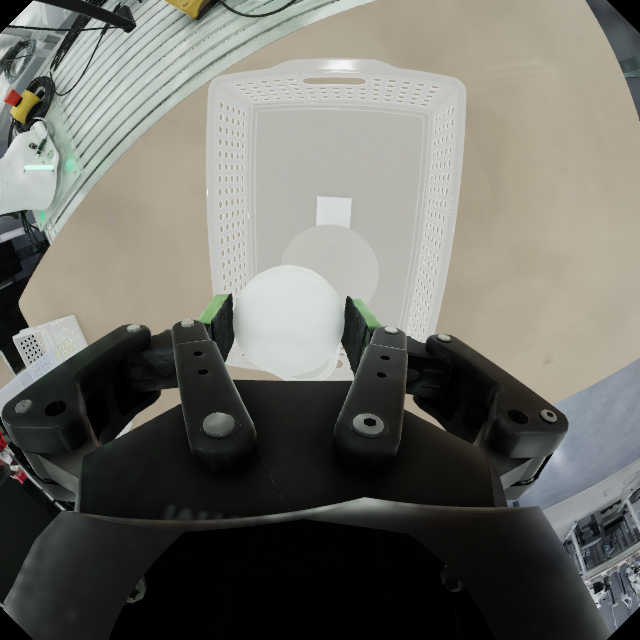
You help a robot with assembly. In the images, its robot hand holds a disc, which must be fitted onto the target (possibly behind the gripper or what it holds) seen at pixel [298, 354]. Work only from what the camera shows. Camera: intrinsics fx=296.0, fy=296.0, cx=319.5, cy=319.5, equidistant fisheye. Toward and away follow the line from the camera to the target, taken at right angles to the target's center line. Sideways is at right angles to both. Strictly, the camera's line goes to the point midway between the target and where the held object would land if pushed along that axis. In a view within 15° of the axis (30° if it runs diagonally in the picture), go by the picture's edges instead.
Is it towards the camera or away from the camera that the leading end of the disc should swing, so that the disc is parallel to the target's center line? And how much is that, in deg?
16.0° towards
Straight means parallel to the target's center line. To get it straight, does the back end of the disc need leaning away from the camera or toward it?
Away from the camera
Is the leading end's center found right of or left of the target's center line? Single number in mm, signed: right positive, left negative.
-13
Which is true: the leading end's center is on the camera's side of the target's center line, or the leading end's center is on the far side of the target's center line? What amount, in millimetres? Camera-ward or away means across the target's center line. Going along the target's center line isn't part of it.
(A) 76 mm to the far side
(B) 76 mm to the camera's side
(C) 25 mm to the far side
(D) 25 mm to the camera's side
D
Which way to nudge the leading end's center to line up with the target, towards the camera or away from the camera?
away
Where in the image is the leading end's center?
(288, 317)
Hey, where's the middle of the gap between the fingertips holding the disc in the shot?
(288, 314)
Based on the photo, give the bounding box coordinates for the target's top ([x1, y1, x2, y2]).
[261, 318, 338, 385]
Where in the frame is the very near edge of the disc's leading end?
(307, 268)
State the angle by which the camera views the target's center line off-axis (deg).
34.9
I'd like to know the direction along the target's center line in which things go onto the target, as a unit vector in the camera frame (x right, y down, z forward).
[0.14, -0.44, 0.89]
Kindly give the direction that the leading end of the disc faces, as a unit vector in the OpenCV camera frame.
[-0.11, -0.26, 0.96]
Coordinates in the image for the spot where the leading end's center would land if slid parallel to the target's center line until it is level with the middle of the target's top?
(292, 309)
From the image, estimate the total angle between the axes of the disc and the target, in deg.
18.1
